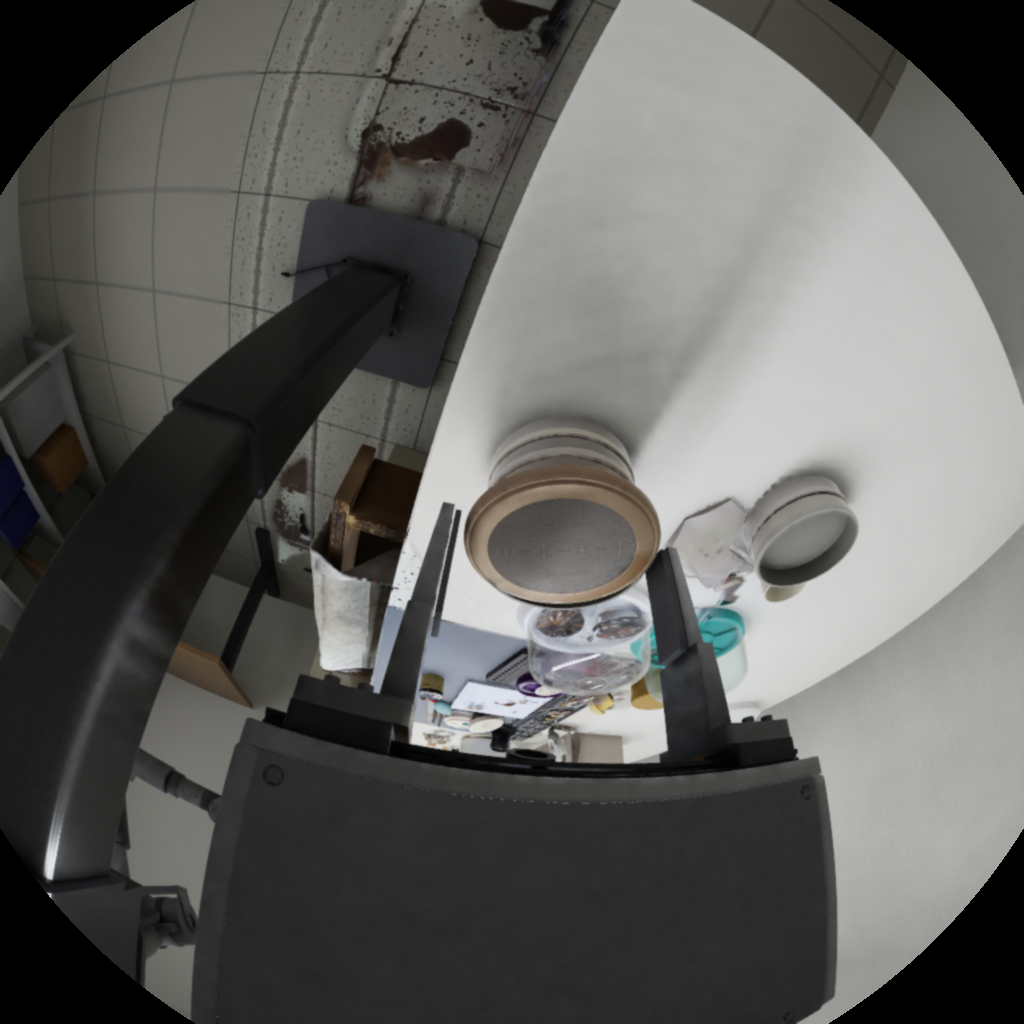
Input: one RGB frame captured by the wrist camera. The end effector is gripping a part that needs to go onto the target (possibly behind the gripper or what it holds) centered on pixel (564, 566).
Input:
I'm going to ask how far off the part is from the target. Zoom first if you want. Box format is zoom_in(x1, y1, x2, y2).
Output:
zoom_in(390, 340, 800, 750)
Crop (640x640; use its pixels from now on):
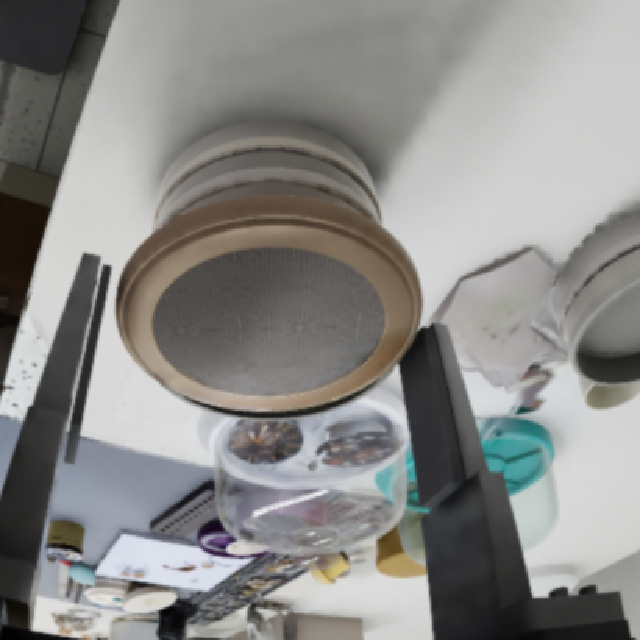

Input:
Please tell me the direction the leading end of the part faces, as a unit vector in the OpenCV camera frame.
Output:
[0.05, -0.71, 0.70]

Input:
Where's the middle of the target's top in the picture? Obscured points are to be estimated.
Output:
[272, 352]

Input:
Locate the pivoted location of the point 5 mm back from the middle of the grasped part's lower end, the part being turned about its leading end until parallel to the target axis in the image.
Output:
[269, 330]

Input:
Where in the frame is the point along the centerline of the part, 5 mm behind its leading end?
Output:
[269, 330]

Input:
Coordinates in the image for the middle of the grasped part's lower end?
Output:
[268, 314]

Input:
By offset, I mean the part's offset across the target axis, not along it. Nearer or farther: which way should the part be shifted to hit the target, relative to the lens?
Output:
Farther

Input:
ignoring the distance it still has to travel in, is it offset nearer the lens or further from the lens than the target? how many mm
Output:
nearer the lens, 16 mm

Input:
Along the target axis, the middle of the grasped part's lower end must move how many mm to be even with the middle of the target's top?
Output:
1 mm

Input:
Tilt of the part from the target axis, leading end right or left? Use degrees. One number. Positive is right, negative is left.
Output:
0

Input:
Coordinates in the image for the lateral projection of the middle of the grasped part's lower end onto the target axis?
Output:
[272, 355]

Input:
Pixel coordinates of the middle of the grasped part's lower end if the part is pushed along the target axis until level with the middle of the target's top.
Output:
[268, 311]
